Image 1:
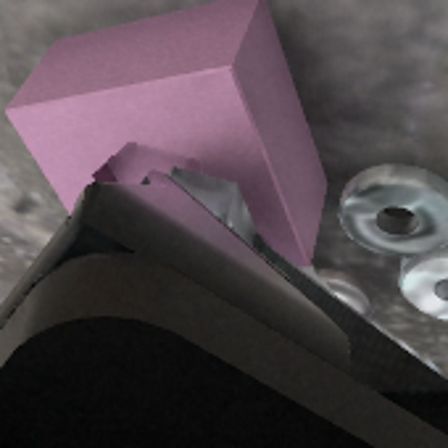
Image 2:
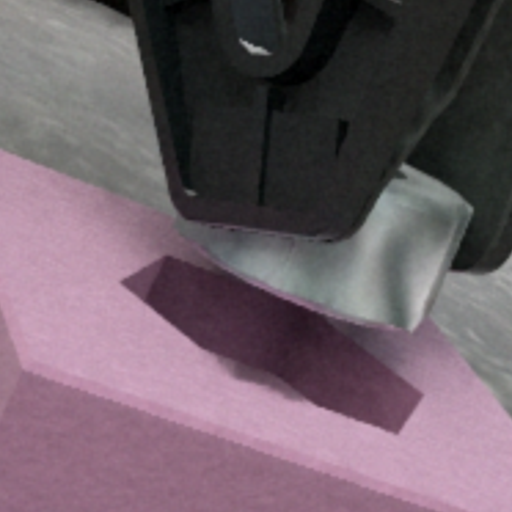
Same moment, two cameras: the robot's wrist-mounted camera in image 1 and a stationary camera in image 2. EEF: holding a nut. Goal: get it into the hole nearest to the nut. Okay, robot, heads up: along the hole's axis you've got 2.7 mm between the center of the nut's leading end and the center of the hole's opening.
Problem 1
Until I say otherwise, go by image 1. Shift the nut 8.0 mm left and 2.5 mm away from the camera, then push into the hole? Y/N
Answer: No. Tilt the nut's back end 5 degrees away from the camera, pivoting on its leading end. Then make that move, and push it straight in.
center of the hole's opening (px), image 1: (157, 194)
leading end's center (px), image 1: (197, 212)
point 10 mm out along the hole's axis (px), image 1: (140, 233)
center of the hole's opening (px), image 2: (277, 340)
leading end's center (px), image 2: (301, 280)
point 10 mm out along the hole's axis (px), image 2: (339, 216)
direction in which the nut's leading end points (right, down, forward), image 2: [-0.37, 0.89, 0.27]
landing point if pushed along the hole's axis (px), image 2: (285, 312)
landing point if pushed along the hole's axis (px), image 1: (201, 202)
